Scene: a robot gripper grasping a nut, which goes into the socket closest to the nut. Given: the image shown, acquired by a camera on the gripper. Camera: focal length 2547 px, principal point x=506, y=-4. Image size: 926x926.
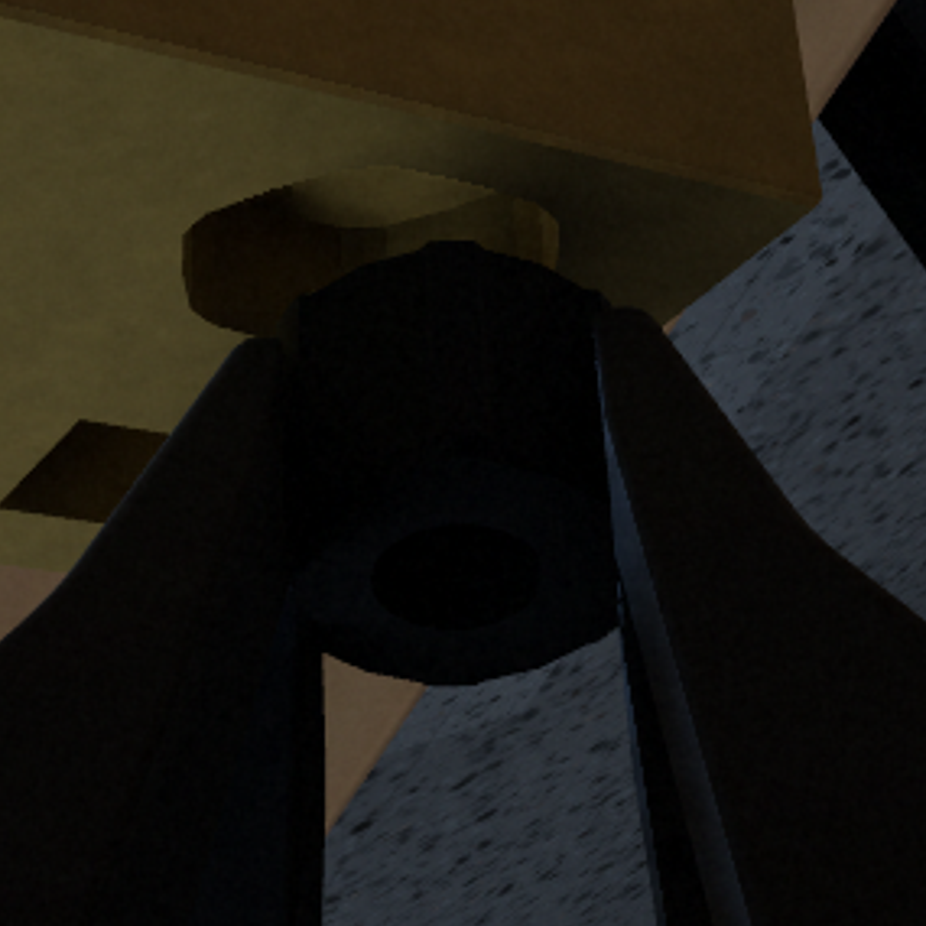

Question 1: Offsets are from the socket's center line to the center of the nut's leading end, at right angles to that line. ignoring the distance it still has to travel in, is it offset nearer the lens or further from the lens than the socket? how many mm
nearer the lens, 3.4 mm
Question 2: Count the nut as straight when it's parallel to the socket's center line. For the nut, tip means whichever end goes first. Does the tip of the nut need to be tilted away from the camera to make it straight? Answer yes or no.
no
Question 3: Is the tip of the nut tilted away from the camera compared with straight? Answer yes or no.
yes
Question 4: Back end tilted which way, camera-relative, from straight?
Toward the camera.
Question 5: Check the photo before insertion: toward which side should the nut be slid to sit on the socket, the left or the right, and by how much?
The left, 4.3 mm
